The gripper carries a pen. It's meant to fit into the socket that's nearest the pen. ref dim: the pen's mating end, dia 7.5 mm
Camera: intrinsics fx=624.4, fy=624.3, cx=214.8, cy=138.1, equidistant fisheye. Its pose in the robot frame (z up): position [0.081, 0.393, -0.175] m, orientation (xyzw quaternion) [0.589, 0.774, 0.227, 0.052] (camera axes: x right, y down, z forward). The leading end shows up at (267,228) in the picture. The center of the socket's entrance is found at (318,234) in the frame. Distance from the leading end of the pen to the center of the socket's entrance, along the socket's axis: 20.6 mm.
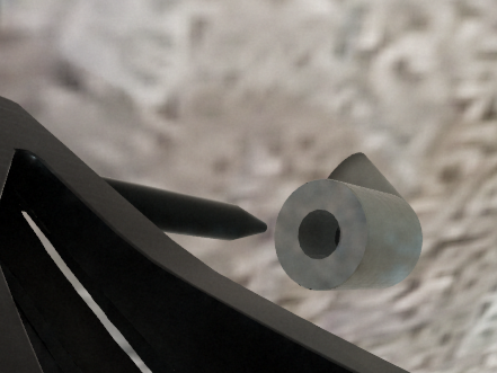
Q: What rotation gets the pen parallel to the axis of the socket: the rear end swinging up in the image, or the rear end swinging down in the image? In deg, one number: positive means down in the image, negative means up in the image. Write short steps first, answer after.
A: Leading end at (267,228)
30 mm back along its center line: (176,213)
If it were straight, that would be at (167,215)
The difference has a component of 3.6 px up in the image
At about 5.5 px/mm, that's 3.6 / 5.5 = 0.7 mm
Its rear end leans asin(0.7 / 30) = 1° that way, so its leading end points down in the image
Final answer: +1
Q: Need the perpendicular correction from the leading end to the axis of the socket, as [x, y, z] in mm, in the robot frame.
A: [0.0, 0.0, 0.1]
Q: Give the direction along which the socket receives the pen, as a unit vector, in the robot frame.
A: [0.21, 0.87, -0.44]
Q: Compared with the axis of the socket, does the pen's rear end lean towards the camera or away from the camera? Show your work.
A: If it were straight, the pen would be seen about 38° from end-on
It's seen about 34° from end-on
Its rear end leans 38 - 34 = 4° towards the camera, so its leading end points away from the camera
Final answer: towards
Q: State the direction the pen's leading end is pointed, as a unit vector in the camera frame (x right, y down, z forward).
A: [0.61, 0.20, 0.76]
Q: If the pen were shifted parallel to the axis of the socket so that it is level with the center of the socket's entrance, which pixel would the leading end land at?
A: (318,234)
